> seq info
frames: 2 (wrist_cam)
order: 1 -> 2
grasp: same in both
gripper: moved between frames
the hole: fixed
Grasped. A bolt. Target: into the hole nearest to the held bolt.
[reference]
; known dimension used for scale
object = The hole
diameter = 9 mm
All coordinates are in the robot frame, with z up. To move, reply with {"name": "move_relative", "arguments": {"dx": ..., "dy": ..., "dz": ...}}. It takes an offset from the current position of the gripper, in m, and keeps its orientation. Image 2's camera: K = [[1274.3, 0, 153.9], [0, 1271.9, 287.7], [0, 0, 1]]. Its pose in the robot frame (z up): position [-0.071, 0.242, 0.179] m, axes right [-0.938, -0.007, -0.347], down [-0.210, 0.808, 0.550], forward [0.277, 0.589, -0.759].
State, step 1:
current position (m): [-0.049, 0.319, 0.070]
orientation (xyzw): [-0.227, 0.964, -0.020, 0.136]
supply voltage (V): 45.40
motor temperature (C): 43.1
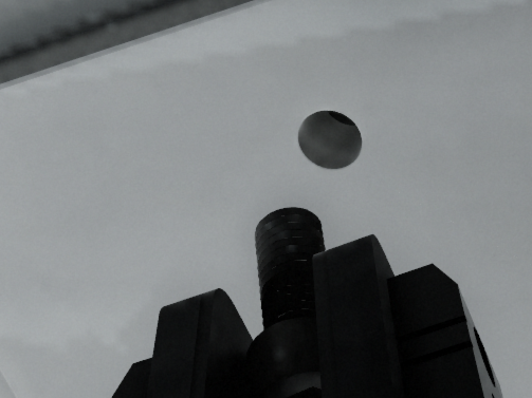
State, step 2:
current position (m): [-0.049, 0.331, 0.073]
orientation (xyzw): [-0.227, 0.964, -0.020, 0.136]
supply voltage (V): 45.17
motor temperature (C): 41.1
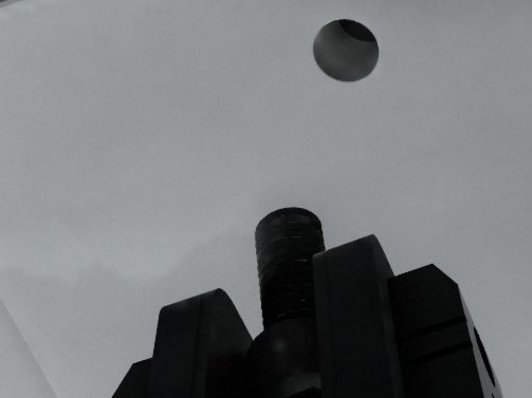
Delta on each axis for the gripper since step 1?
[0.000, 0.012, 0.003]

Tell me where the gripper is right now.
[-0.049, 0.331, 0.073]
